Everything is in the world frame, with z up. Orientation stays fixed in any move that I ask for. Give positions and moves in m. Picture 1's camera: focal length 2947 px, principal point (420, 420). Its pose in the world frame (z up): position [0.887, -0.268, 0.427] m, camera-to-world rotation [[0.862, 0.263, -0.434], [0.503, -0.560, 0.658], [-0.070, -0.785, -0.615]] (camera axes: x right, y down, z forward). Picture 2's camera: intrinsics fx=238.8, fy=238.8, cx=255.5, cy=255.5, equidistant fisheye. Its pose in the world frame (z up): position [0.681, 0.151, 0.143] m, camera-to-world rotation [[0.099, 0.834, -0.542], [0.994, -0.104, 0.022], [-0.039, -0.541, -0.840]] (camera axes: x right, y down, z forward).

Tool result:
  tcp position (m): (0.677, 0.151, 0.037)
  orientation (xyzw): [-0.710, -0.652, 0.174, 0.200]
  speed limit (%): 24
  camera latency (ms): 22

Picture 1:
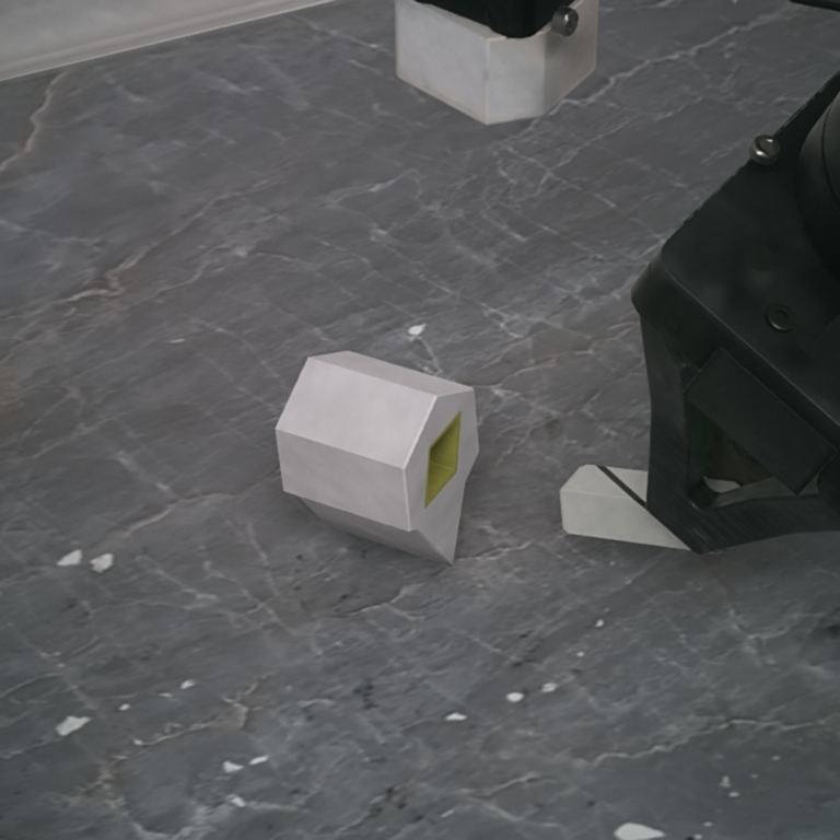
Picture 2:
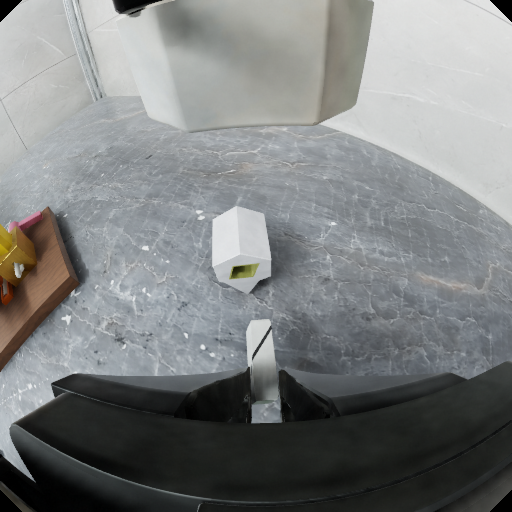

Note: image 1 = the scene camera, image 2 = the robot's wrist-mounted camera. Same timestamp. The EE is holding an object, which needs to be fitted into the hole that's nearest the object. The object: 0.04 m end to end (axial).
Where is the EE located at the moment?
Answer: (0.677, 0.151, 0.037)
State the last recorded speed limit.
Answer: 24%
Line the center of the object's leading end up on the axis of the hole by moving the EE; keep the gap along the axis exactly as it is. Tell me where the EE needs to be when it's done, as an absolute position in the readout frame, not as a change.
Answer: (0.677, 0.146, 0.041)
